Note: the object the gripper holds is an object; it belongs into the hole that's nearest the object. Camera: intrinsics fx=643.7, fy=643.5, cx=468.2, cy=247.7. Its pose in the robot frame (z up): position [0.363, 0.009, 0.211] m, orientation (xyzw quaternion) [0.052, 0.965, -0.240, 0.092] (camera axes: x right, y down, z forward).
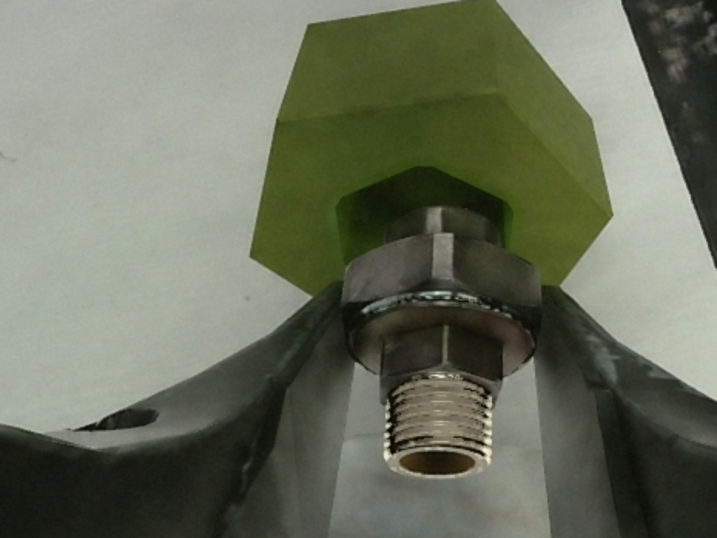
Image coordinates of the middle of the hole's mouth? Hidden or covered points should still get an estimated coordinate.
(425, 238)
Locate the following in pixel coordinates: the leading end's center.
(444, 239)
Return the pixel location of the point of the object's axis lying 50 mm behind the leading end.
(437, 455)
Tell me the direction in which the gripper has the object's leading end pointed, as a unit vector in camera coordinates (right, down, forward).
[0.00, -0.80, 0.60]
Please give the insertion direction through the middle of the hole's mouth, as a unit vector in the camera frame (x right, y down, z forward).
[0.00, -0.73, 0.68]
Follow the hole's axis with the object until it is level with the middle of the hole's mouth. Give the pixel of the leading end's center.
(445, 224)
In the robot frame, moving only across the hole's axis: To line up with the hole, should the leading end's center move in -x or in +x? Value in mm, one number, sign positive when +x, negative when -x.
+5.9
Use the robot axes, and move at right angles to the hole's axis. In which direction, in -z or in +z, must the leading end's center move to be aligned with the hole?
-z
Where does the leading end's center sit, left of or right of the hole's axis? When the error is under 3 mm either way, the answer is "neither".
right
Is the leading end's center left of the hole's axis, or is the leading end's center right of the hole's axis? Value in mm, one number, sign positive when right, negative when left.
+4.6
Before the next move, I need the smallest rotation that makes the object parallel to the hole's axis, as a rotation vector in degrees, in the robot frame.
[6, 0, 2]
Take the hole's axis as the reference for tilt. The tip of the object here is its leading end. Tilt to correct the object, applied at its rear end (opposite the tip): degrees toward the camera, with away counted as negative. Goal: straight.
6°
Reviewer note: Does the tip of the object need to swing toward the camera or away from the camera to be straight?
The tip needs to swing 6° away from the camera.
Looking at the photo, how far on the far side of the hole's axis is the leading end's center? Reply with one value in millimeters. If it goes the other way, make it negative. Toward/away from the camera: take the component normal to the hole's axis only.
-5.3
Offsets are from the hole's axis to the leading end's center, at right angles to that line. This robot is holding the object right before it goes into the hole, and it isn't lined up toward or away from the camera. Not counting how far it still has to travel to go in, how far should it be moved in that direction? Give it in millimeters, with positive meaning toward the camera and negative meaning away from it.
-5.3 mm
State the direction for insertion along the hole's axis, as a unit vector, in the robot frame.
[0.00, -0.97, -0.26]
